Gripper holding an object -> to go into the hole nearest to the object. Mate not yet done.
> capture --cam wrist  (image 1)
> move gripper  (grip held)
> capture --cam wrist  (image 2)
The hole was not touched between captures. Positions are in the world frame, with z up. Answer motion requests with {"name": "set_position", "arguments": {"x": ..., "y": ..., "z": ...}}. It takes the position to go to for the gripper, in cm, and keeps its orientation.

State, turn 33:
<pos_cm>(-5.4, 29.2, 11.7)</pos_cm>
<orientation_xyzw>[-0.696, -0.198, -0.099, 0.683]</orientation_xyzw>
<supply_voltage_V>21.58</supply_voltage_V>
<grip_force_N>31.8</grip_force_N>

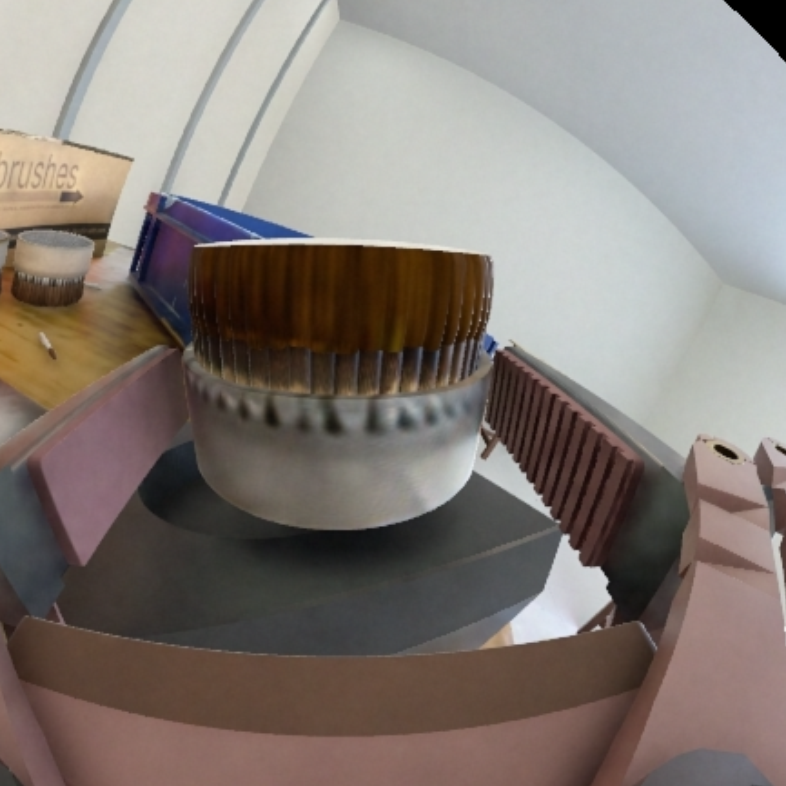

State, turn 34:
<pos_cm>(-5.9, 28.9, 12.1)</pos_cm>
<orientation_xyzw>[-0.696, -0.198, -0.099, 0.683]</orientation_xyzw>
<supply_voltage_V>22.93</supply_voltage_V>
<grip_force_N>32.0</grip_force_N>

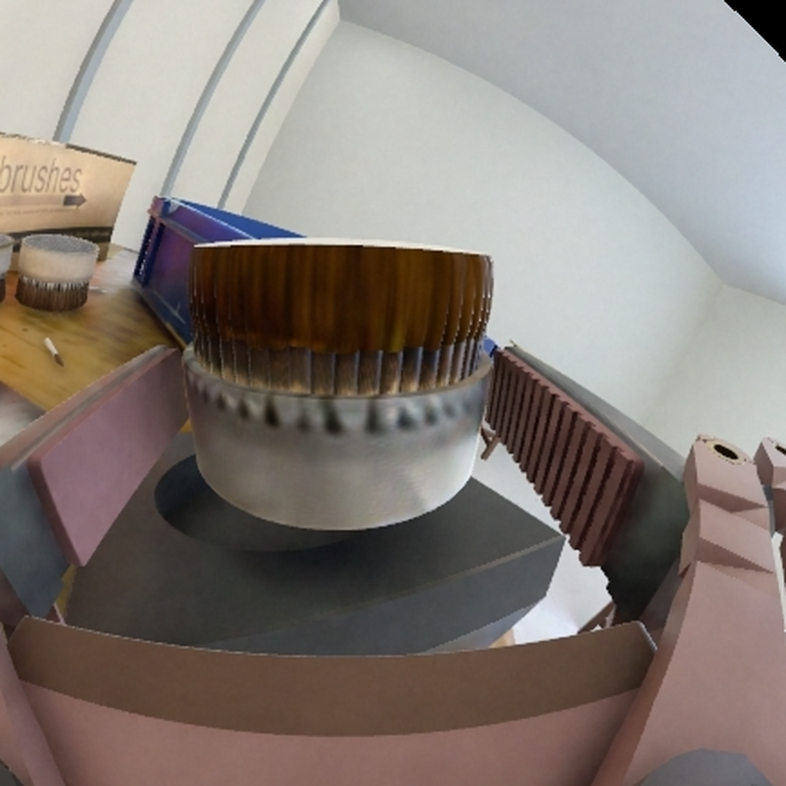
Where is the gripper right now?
(-5.9, 28.9, 12.1)
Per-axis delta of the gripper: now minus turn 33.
(-0.5, -0.3, 0.4)
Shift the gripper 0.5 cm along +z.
{"name": "set_position", "arguments": {"x": -5.9, "y": 28.9, "z": 12.6}}
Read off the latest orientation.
[-0.696, -0.198, -0.099, 0.683]
